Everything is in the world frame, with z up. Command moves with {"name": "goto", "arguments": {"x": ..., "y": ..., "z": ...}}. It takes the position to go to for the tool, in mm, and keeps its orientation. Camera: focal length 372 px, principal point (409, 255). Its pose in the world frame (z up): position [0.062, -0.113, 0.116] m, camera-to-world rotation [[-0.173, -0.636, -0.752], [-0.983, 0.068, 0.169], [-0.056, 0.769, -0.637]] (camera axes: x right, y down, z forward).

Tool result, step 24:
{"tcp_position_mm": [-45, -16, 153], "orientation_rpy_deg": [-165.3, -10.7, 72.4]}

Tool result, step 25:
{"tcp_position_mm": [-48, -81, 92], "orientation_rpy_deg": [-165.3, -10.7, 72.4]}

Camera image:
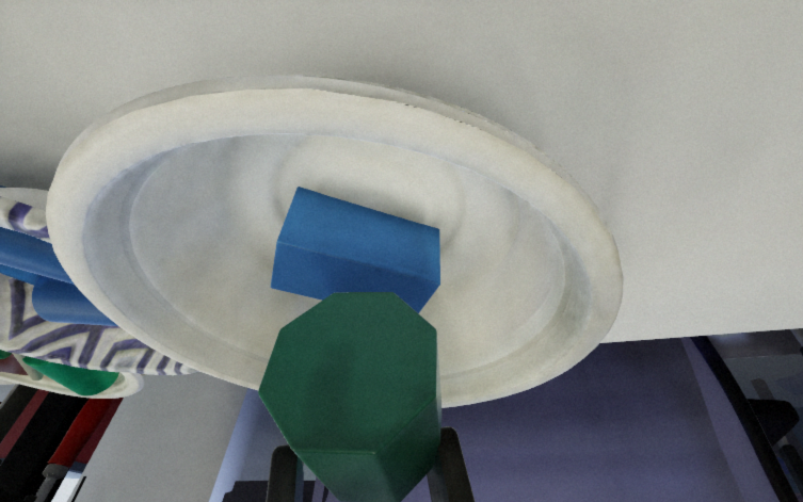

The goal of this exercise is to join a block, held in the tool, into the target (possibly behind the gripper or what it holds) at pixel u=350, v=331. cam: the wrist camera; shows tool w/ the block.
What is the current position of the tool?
[-48, -81, 92]
